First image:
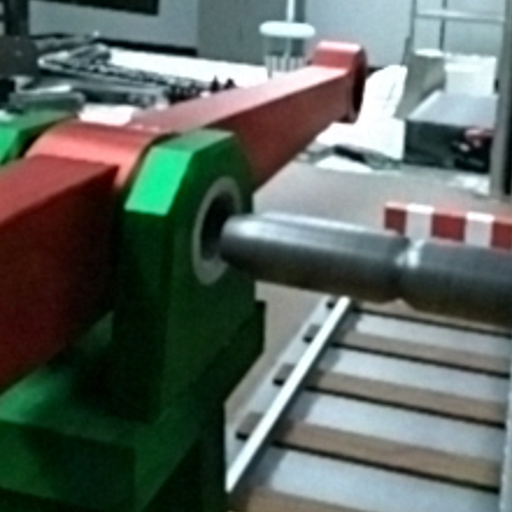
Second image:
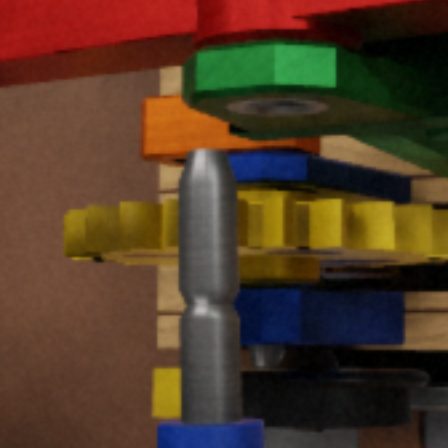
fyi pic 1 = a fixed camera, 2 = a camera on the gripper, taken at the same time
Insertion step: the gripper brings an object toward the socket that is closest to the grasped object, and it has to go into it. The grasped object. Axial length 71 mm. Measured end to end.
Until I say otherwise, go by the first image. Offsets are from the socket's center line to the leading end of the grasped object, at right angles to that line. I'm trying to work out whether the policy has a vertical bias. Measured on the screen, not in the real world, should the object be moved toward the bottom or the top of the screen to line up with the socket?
Top

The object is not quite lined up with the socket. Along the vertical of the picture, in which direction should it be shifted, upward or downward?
Upward

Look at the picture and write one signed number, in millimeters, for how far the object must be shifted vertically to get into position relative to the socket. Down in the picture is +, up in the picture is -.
-0.8 mm

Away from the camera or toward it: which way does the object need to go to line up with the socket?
away

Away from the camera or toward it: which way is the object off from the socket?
toward

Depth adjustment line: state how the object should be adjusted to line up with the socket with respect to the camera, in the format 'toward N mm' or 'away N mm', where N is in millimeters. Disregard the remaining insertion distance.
away 8.3 mm
